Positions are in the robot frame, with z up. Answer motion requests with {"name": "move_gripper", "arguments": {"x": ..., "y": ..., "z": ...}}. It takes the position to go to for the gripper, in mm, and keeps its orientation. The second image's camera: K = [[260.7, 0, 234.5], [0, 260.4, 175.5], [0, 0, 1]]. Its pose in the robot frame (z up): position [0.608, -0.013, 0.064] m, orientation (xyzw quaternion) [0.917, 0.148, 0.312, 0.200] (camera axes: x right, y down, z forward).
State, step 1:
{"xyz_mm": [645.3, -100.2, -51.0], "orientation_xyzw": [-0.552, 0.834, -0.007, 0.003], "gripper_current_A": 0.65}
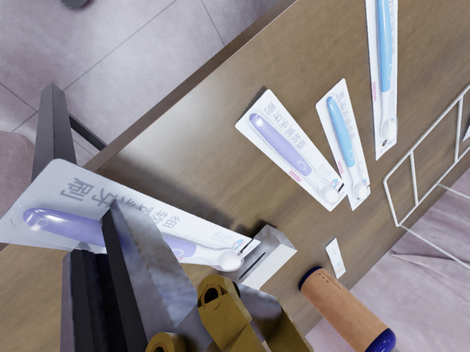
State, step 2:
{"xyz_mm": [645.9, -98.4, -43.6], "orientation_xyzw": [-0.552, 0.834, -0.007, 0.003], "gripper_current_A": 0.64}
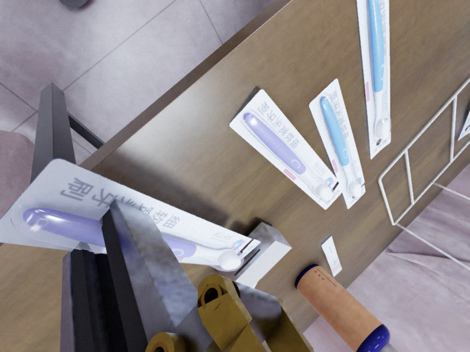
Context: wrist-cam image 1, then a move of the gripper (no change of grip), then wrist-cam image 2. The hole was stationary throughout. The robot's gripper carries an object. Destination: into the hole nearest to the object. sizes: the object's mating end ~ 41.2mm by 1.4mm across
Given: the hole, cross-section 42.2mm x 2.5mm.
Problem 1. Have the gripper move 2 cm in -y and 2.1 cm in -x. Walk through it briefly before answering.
Now at [645.9, -98.4, -43.6]
Move by [-21.0, -20.0, 0.0]
x: 645.9 - 21.0 = 624.9
y: -98.4 - 20.0 = -118.4
z: -43.6 + 0.0 = -43.6
Answer: {"name": "move_gripper", "arguments": {"x": 624.9, "y": -118.4, "z": -43.6}}

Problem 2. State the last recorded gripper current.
0.64 A

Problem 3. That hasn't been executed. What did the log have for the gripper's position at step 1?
[645.3, -100.2, -51.0]
